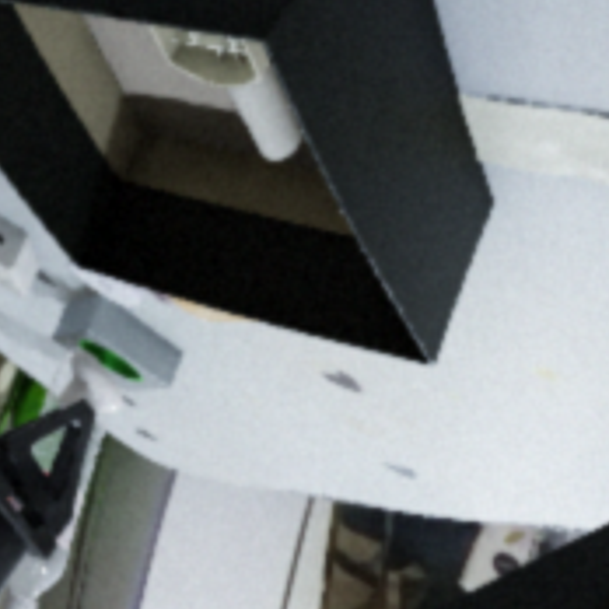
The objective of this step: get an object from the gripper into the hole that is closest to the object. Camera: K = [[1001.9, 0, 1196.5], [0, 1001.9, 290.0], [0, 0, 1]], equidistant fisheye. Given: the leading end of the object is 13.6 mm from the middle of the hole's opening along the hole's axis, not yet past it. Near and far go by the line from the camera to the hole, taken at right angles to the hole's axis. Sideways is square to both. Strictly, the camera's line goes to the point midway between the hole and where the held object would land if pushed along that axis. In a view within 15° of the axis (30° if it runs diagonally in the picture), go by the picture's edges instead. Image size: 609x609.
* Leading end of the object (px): [100, 376]
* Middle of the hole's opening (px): [110, 361]
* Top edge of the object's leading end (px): [77, 350]
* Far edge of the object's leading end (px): [95, 385]
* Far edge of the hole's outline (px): [107, 367]
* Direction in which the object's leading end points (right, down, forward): [0.03, -0.63, 0.77]
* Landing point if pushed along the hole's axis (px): [107, 358]
